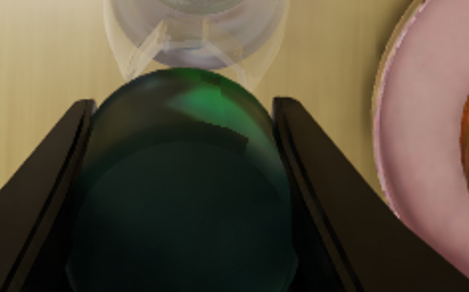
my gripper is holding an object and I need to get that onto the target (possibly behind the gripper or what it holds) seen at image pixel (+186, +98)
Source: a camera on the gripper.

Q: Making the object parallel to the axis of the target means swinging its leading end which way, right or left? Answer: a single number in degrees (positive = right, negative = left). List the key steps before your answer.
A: Leading end at [180, 169]
10 mm back along its center line: [181, 207]
If it were straight, that would be at [177, 209]
The difference has a component of 4.5 px right
At about 7.32 px/mm, that's 4.5 / 7.32 = 0.6 mm
Its rear end leans asin(0.6 / 10) = 3° that way, so its leading end points left
Answer: 3
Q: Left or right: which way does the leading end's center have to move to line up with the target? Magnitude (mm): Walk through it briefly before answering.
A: Leading end at [180, 169], target at [186, 98]
Gap along the axis ≈ 24.7 mm
Pushed straight on, it lands at [187, 98]
Its miss has a component of 0.6 px right
Scale that way ≈ 5.14 px/mm
Offset = 0.6 / 5.14 = 0.1 mm
Answer: Left, 0.1 mm
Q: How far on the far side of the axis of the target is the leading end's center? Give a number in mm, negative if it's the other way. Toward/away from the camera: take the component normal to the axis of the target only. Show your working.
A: Leading end at [180, 169], target at [186, 98]
Gap along the axis ≈ 24.7 mm
Pushed straight on, it lands at [187, 98]
Its miss has a component of 0.3 px toward the camera
Scale that way ≈ 4.93 px/mm
Offset = 0.3 / 4.93 = 0.1 mm
Answer: -0.1
